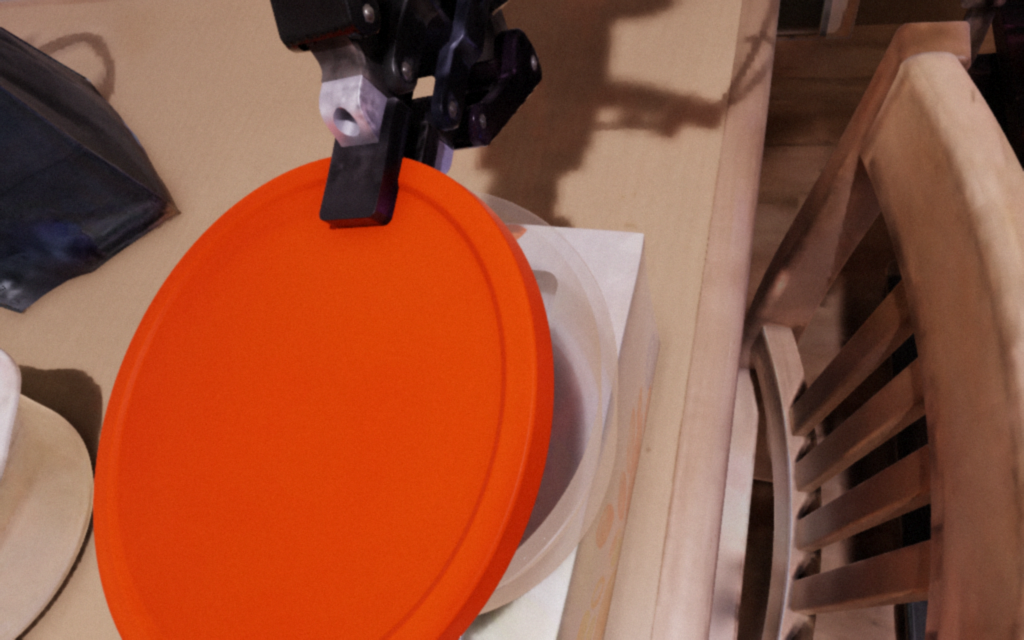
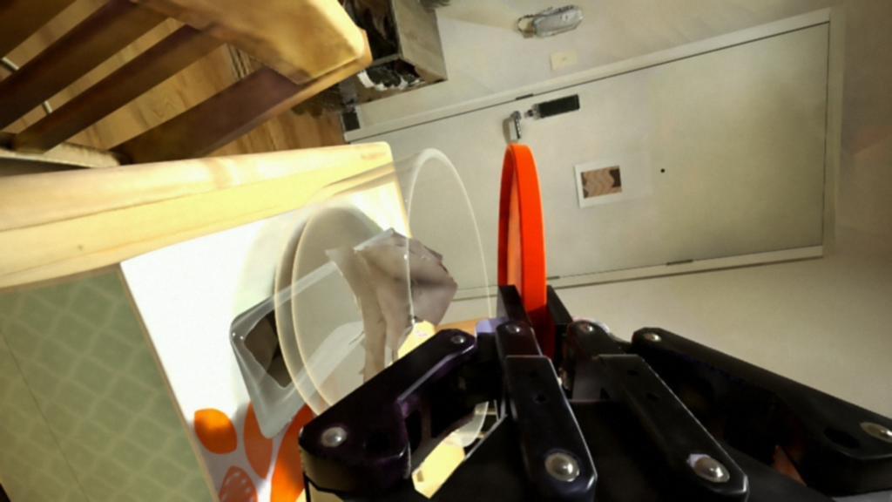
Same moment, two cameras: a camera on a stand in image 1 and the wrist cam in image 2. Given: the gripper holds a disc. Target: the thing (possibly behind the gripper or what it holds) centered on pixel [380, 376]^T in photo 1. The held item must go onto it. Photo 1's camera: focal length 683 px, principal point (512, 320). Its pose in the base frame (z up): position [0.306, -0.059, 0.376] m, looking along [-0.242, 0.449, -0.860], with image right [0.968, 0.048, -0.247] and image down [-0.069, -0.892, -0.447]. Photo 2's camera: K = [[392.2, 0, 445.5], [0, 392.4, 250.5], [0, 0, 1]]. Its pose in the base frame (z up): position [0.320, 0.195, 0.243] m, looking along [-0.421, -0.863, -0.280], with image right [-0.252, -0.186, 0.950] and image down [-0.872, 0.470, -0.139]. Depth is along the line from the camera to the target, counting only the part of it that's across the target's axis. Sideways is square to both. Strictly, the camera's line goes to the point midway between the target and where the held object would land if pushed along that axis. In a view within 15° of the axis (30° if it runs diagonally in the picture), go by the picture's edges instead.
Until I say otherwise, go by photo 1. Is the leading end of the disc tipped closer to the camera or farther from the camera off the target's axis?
Closer
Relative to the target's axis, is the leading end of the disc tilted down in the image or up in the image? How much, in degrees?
Up, 13.0°
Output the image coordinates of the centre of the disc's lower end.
(303, 411)
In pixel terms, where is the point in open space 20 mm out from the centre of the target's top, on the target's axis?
(352, 351)
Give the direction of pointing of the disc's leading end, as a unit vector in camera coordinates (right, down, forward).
[0.46, 0.31, 0.83]
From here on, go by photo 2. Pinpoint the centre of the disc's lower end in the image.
(505, 286)
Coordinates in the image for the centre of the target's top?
(461, 289)
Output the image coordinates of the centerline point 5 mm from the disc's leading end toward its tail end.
(514, 286)
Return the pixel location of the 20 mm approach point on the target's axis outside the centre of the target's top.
(498, 285)
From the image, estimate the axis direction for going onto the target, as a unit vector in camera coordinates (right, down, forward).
[-0.95, 0.14, 0.28]
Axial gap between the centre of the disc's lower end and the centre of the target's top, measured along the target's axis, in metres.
0.0202 m
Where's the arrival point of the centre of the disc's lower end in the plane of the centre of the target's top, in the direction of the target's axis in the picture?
(471, 290)
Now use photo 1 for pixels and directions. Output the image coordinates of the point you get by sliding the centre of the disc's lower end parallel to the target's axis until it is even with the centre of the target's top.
(336, 432)
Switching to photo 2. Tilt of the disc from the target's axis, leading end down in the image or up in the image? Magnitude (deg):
Up, 7.0°
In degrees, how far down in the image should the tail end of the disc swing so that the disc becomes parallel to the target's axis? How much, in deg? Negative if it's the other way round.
-7.0
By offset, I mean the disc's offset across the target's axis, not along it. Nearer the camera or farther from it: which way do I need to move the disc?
Nearer the camera.
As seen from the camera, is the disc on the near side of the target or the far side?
far
